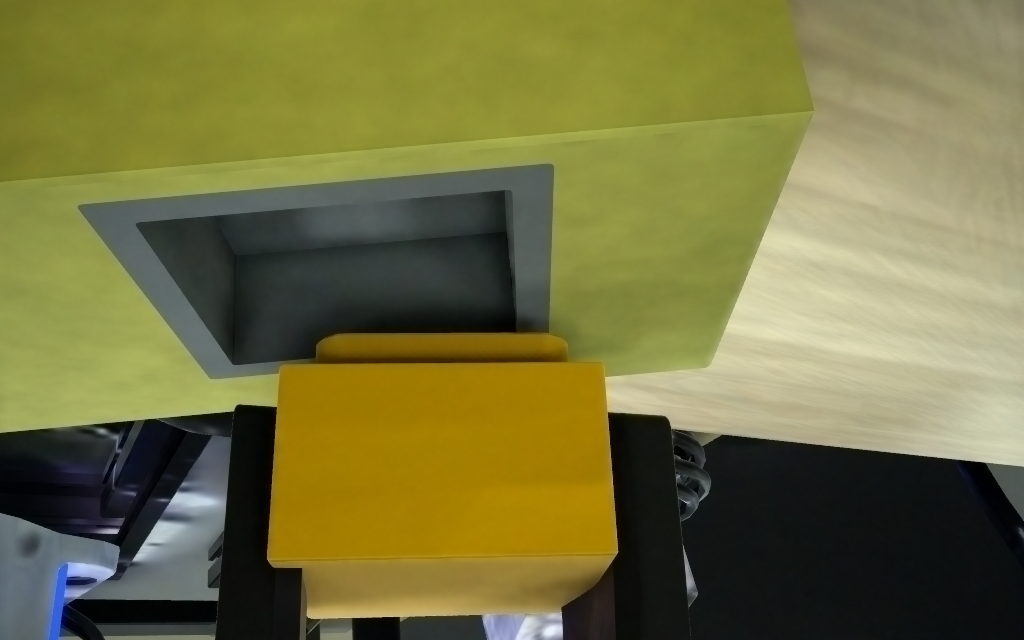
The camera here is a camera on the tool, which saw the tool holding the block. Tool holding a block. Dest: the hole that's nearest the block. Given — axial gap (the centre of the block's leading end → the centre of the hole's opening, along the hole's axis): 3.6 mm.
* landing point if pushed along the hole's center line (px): (441, 349)

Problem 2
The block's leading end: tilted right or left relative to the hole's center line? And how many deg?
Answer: right, 3°

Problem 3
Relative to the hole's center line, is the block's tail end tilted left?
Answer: yes

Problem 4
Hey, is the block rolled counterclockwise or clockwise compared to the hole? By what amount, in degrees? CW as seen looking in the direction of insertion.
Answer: clockwise, 5°

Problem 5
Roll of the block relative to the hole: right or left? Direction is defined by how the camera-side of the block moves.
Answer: right
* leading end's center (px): (443, 379)

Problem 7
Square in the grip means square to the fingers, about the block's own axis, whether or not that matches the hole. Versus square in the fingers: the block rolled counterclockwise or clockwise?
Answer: counterclockwise
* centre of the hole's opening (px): (353, 289)
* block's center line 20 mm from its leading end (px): (443, 554)

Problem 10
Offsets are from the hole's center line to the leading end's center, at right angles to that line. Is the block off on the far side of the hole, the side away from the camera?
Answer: Yes

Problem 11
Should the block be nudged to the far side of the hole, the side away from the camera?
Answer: No
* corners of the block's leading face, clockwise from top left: (312, 331), (571, 330), (547, 417), (336, 419)

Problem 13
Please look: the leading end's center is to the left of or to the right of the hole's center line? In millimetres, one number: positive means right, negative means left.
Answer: +9.0

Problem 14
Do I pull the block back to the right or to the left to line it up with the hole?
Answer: left
